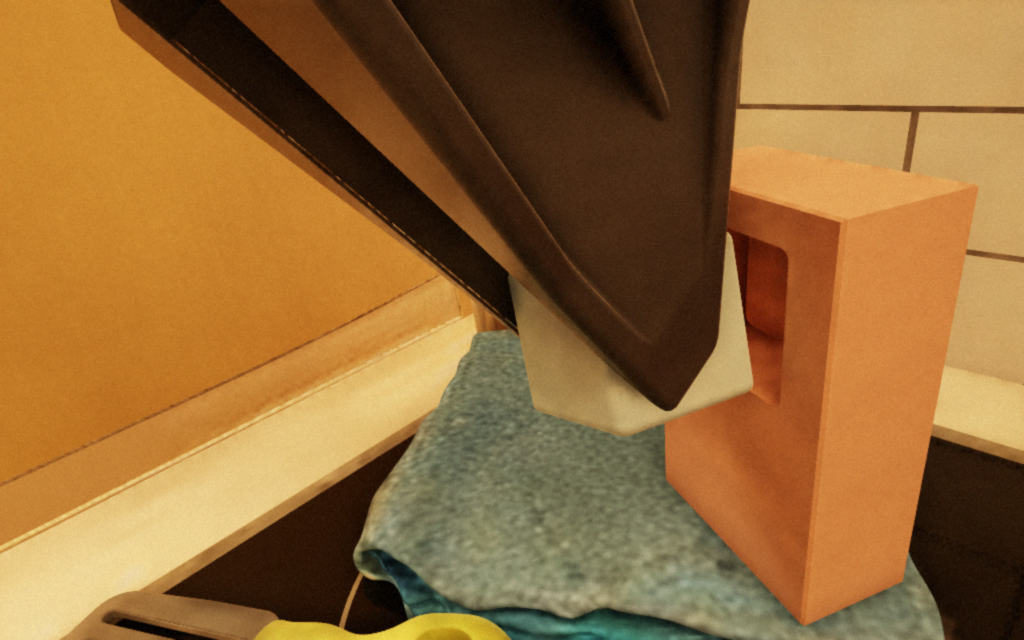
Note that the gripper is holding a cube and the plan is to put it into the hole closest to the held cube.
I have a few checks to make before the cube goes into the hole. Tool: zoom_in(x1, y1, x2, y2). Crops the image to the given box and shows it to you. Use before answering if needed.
zoom_in(440, 140, 800, 500)
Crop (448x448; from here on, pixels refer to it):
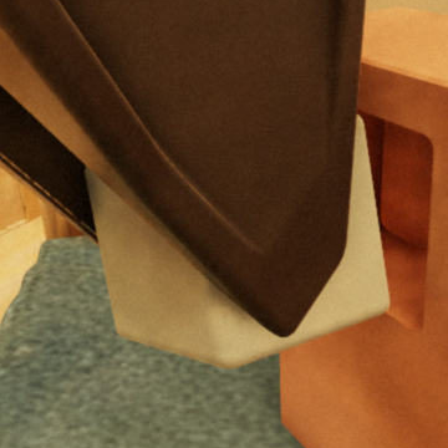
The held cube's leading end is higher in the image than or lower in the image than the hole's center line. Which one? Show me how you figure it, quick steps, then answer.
Leading end at (308, 211), hole at (354, 203)
Gap along the axis ≈ 6.8 mm
Pushed straight in, it lands at (355, 198)
Its miss has a component of 4.8 px toward the top of the picture
Scale that way ≈ 7.89 px/mm
Offset = 4.8 / 7.89 = 0.6 mm
Answer: higher
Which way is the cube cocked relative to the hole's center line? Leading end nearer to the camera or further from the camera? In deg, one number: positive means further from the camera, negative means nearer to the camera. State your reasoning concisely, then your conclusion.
If it were straight, the cube would be seen about 60° from end-on
It's seen about 50° from end-on
Its rear end leans 60 - 50 = 10° nearer to the camera, so its leading end points further from the camera
Answer: 10
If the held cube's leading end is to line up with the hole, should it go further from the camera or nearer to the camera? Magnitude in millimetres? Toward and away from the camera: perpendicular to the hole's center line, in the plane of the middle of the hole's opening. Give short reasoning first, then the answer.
Leading end at (308, 211), hole at (354, 203)
Gap along the axis ≈ 6.8 mm
Pushed straight in, it lands at (355, 198)
Its miss has a component of 1.9 px nearer to the camera
Scale that way ≈ 4.54 px/mm
Offset = 1.9 / 4.54 = 0.4 mm
Answer: further, 0.4 mm
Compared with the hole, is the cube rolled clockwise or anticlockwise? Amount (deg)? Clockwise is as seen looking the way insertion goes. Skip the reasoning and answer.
anticlockwise, 19°
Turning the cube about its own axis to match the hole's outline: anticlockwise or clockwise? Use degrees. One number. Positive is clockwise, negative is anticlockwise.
19
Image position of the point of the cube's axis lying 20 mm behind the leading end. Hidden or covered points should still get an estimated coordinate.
(174, 246)
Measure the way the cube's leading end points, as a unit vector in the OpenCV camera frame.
[0.88, -0.20, 0.42]
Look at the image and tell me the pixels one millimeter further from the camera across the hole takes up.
4.5
